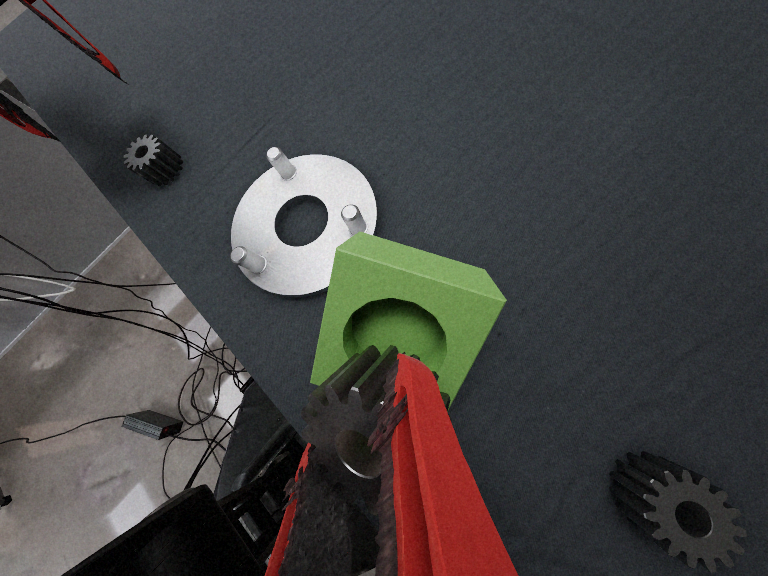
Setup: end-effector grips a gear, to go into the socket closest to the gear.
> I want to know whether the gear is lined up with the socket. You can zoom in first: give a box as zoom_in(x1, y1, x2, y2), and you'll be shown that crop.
zoom_in(190, 150, 520, 480)
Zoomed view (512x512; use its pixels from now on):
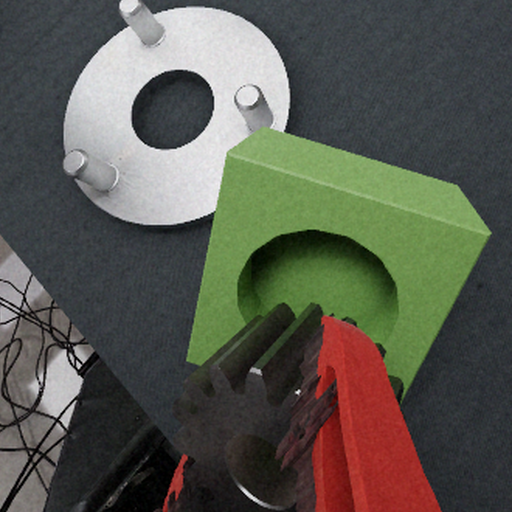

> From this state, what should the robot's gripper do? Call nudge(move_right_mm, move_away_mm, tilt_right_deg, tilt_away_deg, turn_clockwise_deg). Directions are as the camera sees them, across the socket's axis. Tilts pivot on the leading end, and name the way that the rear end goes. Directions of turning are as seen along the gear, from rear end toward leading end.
nudge(-3.7, -5.0, 17, 4, 0)
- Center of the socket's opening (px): (315, 304)
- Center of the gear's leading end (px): (316, 383)
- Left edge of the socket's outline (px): (236, 288)
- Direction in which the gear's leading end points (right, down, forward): [0.43, -0.24, 0.87]
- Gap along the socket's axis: 23.9 mm
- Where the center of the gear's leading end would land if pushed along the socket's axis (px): (325, 320)
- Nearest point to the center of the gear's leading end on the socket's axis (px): (303, 364)
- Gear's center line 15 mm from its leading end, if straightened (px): (307, 440)
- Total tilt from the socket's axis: 18°
